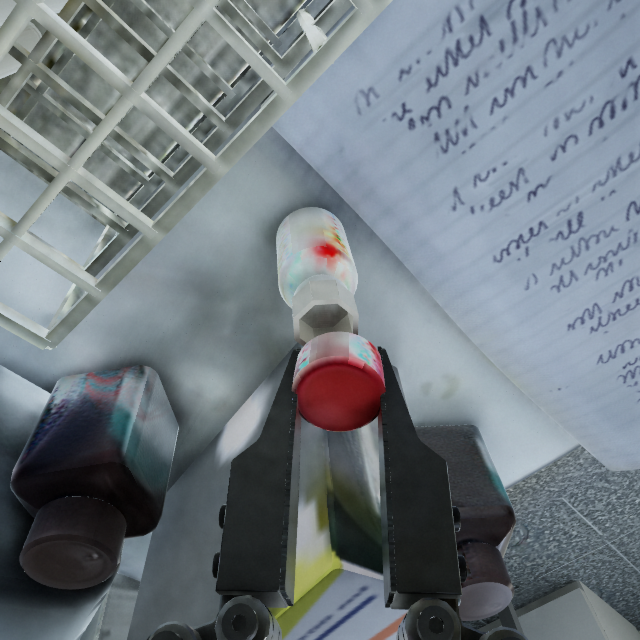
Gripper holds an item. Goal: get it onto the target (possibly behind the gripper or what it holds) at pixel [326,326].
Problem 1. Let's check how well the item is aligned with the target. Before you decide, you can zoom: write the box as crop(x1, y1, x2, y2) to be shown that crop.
crop(250, 270, 420, 440)
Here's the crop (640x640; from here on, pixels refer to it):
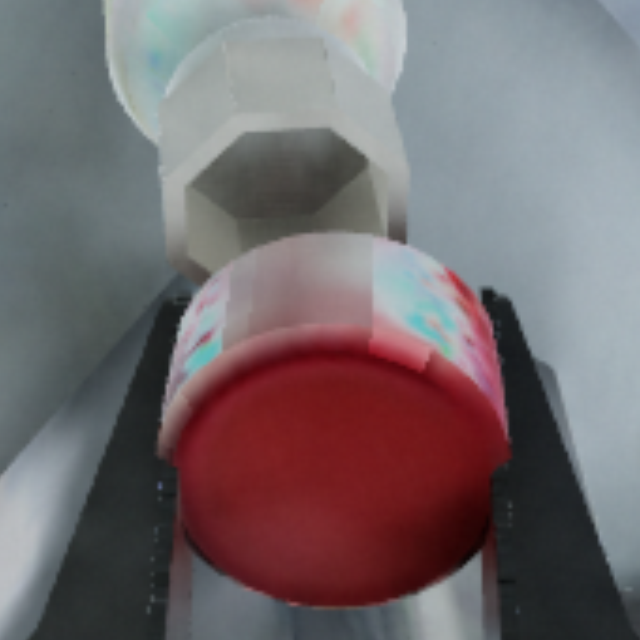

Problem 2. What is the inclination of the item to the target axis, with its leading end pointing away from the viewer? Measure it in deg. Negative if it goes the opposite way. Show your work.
Leading end at (336, 369)
10 mm back along its center line: (333, 456)
If it were straight, that would be at (355, 464)
The difference has a component of 11.2 px toward the viewer
At about 11.54 px/mm, that's 11.2 / 11.54 = 1.0 mm
Its rear end leans asin(1.0 / 10) = 6° that way, so its leading end points away from the viewer
Answer: 6

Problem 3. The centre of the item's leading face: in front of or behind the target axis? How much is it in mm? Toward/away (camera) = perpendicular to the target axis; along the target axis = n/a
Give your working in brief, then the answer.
Leading end at (336, 369), target at (286, 214)
Gap along the axis ≈ 4.6 mm
Pushed straight on, it lands at (329, 328)
Its miss has a component of 120.3 px away from the viewer
Scale that way ≈ 11.53 px/mm
Offset = 120.3 / 11.53 = 10.4 mm
Answer: 10.4 mm behind
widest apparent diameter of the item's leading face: 329 px
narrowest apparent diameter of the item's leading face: 272 px
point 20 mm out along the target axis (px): (318, 401)
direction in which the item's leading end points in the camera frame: [0.05, -0.49, 0.87]
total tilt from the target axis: 9 deg
